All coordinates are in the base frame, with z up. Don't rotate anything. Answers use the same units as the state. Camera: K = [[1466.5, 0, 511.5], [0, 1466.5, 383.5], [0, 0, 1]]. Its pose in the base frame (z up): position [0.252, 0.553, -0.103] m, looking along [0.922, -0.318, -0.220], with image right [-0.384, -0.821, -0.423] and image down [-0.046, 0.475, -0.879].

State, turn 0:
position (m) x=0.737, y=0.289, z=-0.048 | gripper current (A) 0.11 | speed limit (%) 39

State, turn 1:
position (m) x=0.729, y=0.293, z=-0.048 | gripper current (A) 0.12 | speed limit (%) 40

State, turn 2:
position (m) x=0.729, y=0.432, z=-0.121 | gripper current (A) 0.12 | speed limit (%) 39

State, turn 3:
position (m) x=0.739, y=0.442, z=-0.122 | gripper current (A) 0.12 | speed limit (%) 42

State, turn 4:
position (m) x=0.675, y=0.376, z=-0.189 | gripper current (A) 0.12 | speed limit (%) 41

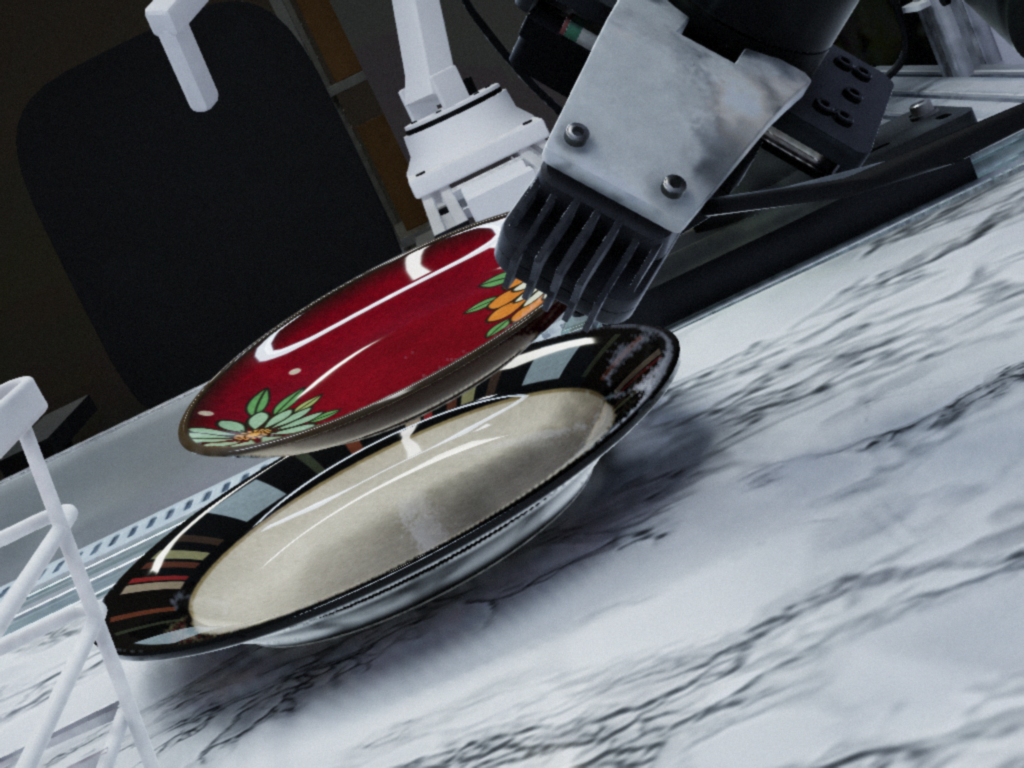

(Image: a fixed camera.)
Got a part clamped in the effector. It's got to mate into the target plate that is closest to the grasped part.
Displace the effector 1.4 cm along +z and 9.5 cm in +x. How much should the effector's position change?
x=0.095, y=0.000, z=0.014
